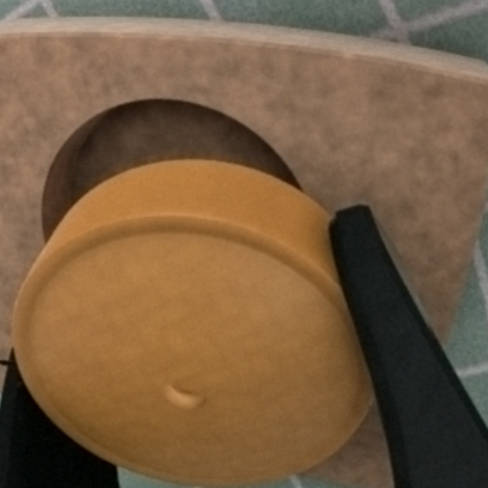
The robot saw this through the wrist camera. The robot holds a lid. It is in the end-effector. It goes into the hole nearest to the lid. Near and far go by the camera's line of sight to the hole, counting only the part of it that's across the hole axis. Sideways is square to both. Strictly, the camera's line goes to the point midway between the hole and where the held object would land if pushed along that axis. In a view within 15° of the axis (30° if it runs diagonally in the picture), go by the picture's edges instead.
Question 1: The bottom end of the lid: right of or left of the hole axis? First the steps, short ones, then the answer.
Leading end at (202, 312), hole at (169, 244)
Gap along the axis ≈ 18.1 mm
Pushed straight in, it lands at (229, 269)
Its miss has a component of 62.9 px right
Scale that way ≈ 4.74 px/mm
Offset = 62.9 / 4.74 = 13.3 mm
Answer: right

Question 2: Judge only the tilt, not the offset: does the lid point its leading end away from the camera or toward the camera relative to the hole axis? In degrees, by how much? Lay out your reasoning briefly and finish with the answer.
Leading end at (202, 312)
20 mm back along its center line: (185, 389)
If it were straight, that would be at (164, 374)
The difference has a component of 1.3 px away from the camera
At about 4.63 px/mm, that's 1.3 / 4.63 = 0.3 mm
Its back end leans asin(0.3 / 20) = 1° that way, so its leading end points toward the camera
Answer: toward, 1°

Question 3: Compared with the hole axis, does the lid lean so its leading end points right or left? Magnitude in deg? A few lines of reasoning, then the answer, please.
Leading end at (202, 312)
20 mm back along its center line: (185, 389)
If it were straight, that would be at (164, 374)
The difference has a component of 25.6 px right
At about 6.21 px/mm, that's 25.6 / 6.21 = 4.1 mm
Its back end leans asin(4.1 / 20) = 12° that way, so its leading end points left
Answer: left, 12°
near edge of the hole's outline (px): (249, 128)
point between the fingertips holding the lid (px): (187, 300)
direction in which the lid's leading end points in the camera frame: [0.19, -0.67, 0.72]
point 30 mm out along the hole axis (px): (109, 315)
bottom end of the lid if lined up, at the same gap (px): (136, 283)
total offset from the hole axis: 13.8 mm
